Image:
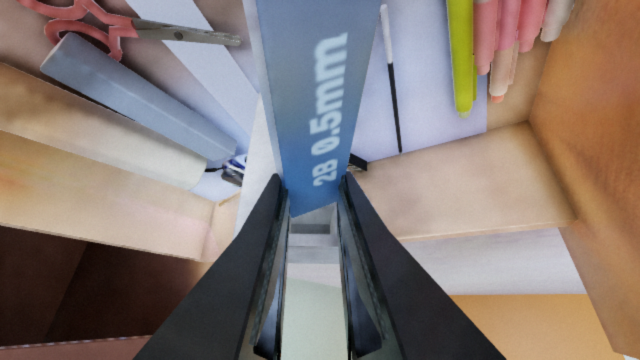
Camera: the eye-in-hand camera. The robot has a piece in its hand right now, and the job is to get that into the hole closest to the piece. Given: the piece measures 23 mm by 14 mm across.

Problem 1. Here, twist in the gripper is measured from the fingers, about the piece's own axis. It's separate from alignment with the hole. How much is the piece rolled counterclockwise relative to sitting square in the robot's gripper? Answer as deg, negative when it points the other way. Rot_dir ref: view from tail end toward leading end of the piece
22

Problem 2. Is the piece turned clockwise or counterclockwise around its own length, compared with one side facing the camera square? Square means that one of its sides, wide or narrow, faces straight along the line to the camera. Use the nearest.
Counterclockwise

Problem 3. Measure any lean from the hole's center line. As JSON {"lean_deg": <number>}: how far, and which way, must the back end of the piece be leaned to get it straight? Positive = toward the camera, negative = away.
{"lean_deg": 6}

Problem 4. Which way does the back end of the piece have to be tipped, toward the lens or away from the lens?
Toward the lens

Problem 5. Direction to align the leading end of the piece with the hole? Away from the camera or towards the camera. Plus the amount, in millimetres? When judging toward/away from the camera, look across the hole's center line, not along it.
5.2 mm towards

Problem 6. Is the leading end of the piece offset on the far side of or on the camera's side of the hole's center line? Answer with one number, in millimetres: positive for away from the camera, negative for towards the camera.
5.2

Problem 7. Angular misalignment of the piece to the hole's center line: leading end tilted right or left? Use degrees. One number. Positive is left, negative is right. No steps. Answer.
0

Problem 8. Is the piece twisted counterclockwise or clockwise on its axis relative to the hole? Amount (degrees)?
24° counterclockwise

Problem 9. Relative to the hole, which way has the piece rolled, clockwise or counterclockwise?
Counterclockwise

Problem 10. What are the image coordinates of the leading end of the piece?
(310,196)

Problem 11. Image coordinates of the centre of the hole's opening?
(310,219)

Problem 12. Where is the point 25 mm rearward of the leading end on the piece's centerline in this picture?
(310,161)

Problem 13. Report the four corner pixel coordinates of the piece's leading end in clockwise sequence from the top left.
(280,192), (327,176), (341,201), (291,219)

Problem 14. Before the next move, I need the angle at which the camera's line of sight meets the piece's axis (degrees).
30

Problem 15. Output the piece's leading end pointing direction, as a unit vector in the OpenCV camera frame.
[-0.03, 0.55, 0.83]

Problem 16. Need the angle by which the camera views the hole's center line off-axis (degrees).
19

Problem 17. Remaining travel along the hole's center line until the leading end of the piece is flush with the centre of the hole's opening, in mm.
14.6 mm

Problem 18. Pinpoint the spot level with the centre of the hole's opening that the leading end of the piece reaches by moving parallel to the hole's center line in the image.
(310,208)

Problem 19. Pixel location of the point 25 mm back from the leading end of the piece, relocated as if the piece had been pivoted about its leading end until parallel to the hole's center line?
(310,167)
